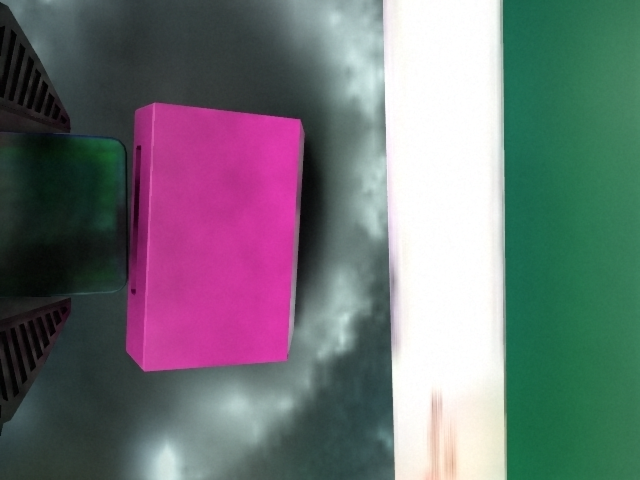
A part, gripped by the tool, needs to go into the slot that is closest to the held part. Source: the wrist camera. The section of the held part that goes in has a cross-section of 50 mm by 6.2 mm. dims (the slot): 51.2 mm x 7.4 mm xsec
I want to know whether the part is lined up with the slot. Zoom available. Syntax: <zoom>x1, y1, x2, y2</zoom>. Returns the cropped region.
<zoom>0, 70, 280, 350</zoom>
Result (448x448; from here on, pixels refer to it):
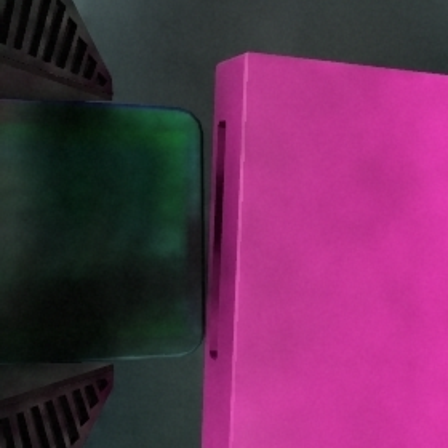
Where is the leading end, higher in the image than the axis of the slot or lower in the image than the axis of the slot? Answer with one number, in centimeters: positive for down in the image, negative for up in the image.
-0.15
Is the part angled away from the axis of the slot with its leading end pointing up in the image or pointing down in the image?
Up
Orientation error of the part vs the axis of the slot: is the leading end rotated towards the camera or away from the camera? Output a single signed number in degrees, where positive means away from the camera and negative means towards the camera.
1
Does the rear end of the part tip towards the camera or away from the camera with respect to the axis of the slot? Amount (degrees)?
1 degree towards
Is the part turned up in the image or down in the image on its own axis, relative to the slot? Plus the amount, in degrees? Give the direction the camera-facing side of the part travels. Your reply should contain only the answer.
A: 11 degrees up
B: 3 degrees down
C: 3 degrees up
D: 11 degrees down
C
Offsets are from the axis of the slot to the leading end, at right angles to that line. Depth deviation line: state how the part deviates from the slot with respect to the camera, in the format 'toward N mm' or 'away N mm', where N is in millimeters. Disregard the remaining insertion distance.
toward 8.8 mm
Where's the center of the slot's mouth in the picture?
(217, 240)
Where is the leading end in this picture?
(201, 232)
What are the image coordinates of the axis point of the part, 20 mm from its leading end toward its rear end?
(97, 232)
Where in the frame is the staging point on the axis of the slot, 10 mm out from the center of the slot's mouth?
(169, 239)
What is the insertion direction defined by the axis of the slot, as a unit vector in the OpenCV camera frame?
[0.88, 0.02, 0.47]
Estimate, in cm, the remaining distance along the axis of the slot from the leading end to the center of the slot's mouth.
0.53 cm
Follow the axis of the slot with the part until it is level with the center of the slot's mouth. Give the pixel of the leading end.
(227, 233)
